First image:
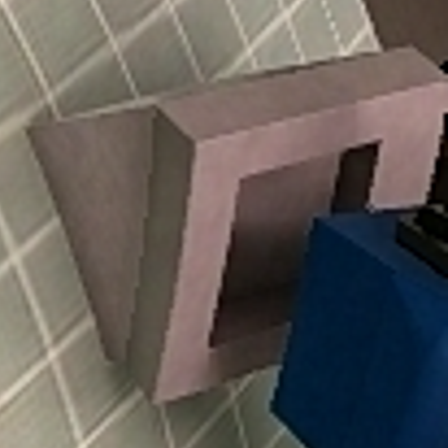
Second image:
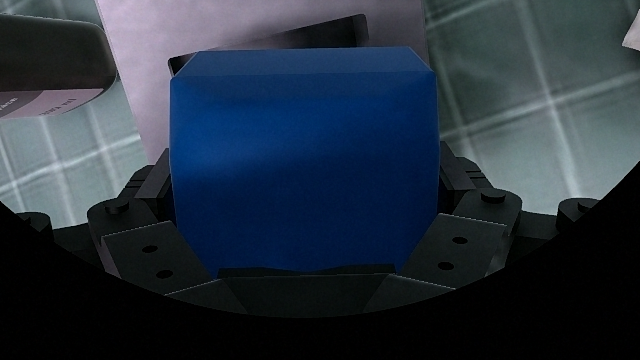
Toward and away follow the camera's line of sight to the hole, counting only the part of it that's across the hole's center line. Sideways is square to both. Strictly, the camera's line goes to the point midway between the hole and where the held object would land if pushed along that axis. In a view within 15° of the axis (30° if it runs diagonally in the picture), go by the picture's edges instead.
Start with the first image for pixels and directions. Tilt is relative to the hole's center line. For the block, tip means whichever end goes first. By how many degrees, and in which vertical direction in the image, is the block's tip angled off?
11° down

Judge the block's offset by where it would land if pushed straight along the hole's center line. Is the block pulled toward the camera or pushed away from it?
pushed

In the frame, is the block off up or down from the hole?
up

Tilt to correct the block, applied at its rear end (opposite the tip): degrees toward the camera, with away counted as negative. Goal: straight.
-5°

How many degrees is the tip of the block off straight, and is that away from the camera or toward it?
5°, away from the camera

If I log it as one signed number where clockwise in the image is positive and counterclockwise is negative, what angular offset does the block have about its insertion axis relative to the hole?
10°

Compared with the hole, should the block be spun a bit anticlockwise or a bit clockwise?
anticlockwise

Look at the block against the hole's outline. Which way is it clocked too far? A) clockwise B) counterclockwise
A
